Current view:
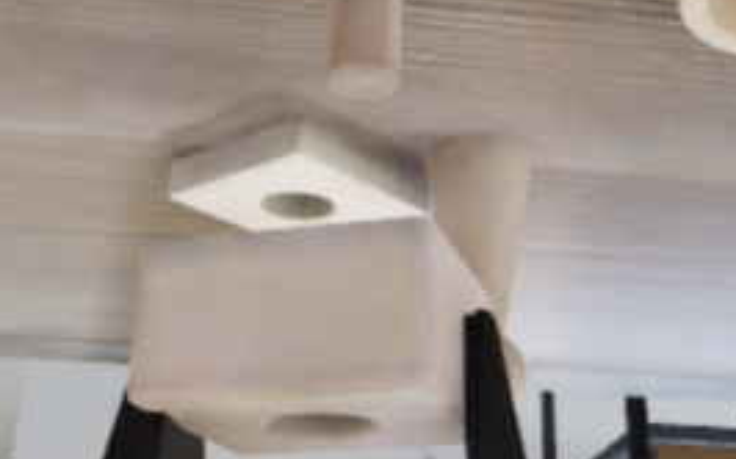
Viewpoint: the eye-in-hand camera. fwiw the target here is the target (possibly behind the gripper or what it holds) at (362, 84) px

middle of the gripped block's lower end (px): [326, 272]
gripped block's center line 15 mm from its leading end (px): [322, 417]
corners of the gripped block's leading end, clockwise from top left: [137, 240], [431, 212], [493, 299], [244, 319]
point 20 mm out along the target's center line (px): [353, 246]
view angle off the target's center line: 63 degrees
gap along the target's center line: 24.0 mm
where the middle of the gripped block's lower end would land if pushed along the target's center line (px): [339, 71]
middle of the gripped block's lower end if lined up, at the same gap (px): [352, 282]

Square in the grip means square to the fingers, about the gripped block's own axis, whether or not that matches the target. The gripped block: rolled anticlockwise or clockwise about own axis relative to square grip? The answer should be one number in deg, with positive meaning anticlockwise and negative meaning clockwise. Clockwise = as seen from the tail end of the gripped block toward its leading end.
12

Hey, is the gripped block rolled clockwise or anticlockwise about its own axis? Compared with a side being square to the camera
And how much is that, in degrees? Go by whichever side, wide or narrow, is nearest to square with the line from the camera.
anticlockwise, 19 degrees

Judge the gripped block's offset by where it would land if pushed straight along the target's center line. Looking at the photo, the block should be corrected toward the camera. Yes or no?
No

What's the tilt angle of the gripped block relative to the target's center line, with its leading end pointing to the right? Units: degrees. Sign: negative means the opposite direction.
-2

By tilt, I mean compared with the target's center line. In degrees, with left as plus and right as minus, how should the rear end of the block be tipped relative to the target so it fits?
+2°

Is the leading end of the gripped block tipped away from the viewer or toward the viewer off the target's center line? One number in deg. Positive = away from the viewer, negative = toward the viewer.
-1
